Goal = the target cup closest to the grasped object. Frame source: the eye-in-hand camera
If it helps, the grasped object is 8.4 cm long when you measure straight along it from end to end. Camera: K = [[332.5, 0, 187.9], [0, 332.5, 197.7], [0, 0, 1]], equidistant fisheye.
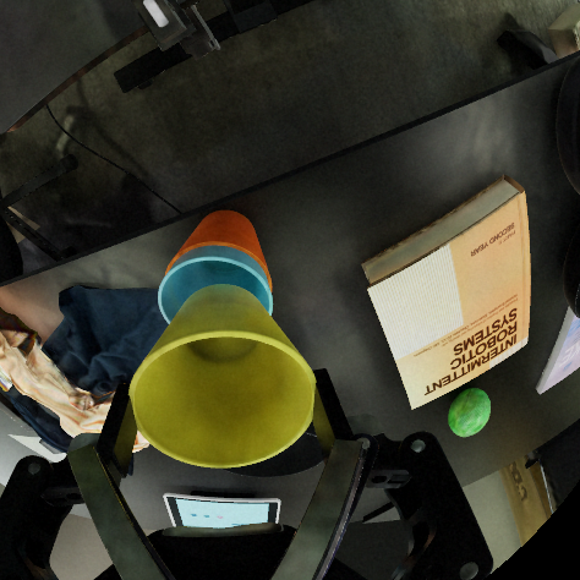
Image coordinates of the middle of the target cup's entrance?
[214, 306]
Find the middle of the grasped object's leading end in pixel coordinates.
[221, 323]
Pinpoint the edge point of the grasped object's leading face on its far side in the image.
[216, 359]
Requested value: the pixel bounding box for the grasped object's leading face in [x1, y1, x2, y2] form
[178, 283, 265, 359]
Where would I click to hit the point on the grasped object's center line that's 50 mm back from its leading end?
[222, 367]
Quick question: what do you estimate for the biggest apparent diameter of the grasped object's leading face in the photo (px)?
88 px
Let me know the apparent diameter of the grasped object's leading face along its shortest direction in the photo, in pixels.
76 px
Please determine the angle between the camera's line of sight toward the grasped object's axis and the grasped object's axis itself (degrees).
26.9°
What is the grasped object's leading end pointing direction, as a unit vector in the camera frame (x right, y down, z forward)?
[0.08, -0.09, 0.99]
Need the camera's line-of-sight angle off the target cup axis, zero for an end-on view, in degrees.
40.1°
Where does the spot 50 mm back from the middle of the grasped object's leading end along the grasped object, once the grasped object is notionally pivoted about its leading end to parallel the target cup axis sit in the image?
[212, 386]
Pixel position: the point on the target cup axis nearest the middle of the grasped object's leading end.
[211, 323]
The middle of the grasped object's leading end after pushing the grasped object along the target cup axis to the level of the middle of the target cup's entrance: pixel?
[224, 306]
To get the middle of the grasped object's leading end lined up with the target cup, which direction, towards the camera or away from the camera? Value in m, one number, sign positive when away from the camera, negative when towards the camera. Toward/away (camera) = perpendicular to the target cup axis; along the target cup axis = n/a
0.0011
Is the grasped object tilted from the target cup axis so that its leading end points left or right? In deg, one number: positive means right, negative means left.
-3.9
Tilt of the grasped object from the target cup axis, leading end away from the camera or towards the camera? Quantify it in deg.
Away, 16.4°
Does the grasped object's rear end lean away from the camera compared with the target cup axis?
No
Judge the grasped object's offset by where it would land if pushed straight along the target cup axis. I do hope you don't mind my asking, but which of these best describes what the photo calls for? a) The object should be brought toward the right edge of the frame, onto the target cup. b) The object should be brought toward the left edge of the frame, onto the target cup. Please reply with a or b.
b
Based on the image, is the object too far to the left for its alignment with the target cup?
No
